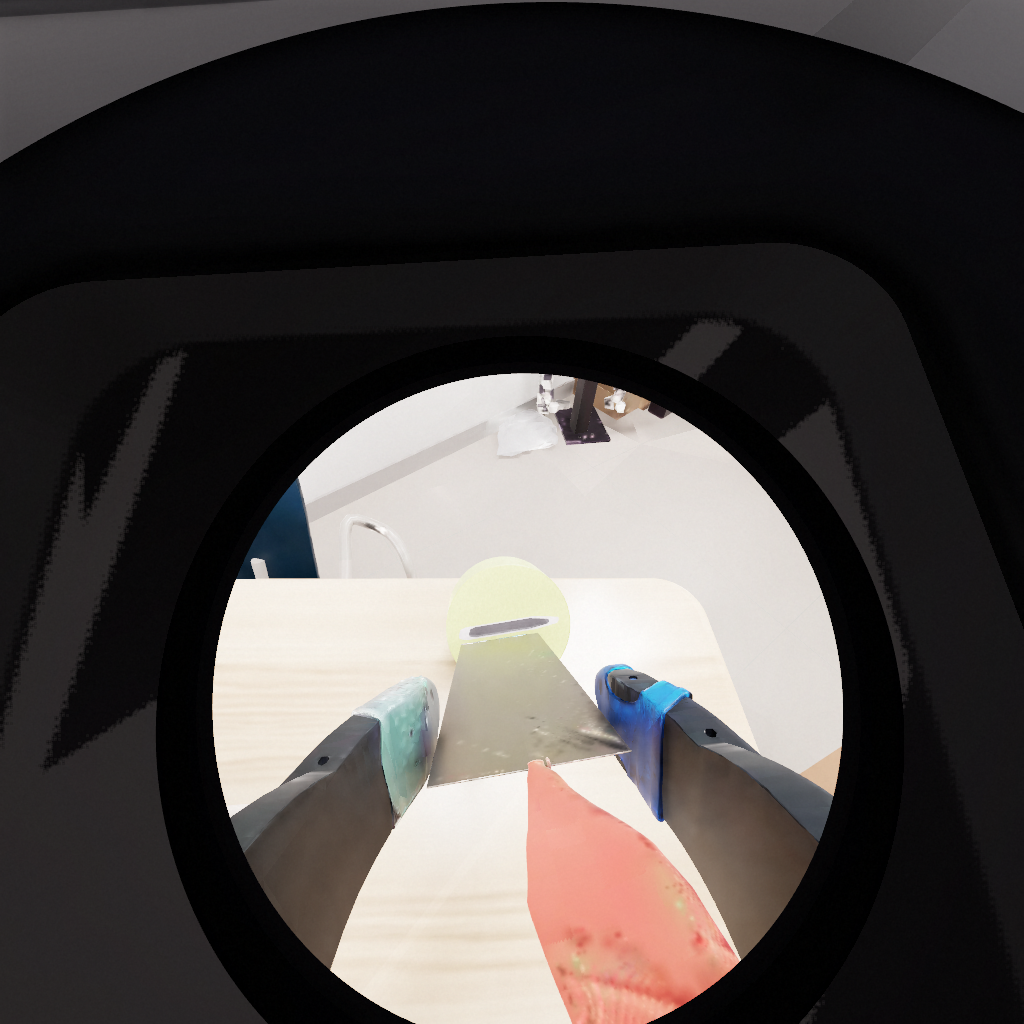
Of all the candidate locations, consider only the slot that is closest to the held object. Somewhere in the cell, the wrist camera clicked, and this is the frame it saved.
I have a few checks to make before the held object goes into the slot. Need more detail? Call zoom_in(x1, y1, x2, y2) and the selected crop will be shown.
zoom_in(300, 530, 710, 940)
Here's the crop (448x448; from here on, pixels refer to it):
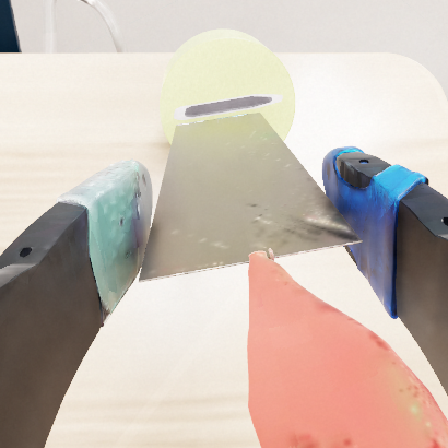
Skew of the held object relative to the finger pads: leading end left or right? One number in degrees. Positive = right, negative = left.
-6
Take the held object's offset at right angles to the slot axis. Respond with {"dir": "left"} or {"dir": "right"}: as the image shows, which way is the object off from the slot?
{"dir": "left"}
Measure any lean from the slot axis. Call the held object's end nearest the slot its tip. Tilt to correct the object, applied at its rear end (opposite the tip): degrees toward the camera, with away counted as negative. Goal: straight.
-8°
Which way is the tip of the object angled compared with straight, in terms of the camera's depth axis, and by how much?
Away from the camera, 8°
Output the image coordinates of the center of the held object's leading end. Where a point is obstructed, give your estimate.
(218, 118)
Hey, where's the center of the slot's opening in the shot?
(228, 105)
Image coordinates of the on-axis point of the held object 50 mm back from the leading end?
(226, 140)
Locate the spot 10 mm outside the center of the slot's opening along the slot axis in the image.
(230, 110)
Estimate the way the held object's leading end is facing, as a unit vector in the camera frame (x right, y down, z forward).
[-0.10, 0.12, 0.99]
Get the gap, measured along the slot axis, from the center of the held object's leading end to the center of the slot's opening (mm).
20 mm
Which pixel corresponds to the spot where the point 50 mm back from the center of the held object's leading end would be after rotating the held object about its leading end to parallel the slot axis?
(228, 157)
